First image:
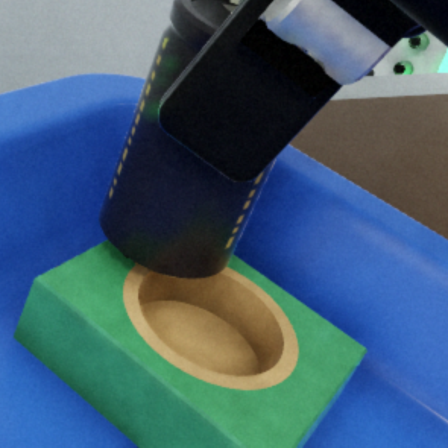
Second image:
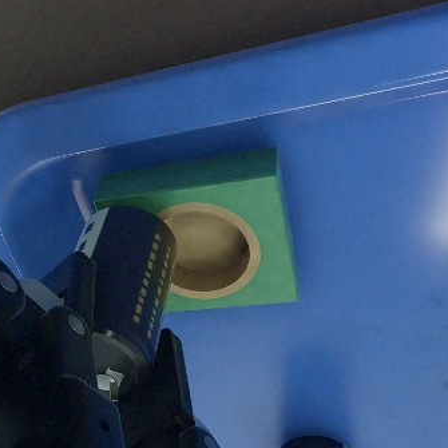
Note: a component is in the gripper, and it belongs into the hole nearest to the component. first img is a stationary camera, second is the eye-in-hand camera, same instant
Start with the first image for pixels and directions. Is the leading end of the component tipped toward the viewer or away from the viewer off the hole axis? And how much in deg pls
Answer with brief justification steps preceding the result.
If it were straight, the component would be seen about 58° from end-on
It's seen about 57° from end-on
Its back end leans 58 - 57 = 1° toward the viewer, so its leading end points away from the viewer
Answer: 1° away

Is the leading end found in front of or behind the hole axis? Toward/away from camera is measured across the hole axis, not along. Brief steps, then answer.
The first image: leading end at [164, 235], hole at [211, 315]
The second image: leading end at [129, 244], hole at [198, 253]
Let g be the gap along the axis, d the offset away from the first image's camera, and s the offset to the right in the first image
s ≈ -16.1 mm
In the first image it looks 10.3 mm out along the axis: 0.81 g + 0.58 d + 0.04 s = 10.3
In the second image it looks 0.5 mm out along the axis: 0.61 g - 0.63 d - 0.48 s = 0.5
Solving: g = 3.1 mm, d = 14.5 mm
Answer: behind

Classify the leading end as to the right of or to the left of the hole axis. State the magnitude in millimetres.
16.1 mm left

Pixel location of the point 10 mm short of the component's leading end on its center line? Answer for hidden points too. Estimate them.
[179, 198]

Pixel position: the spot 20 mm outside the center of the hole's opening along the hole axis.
[250, 238]

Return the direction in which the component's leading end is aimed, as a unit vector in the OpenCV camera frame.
[-0.32, 0.85, 0.42]

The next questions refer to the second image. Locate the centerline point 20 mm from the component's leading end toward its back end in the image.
[116, 286]

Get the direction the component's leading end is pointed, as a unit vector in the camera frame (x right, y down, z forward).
[0.21, -0.59, 0.78]

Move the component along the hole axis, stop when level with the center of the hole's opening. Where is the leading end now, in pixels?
[131, 238]

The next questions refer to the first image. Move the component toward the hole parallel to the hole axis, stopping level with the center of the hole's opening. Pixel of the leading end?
[159, 246]

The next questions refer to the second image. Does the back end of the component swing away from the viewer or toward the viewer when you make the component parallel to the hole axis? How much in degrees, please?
1° toward
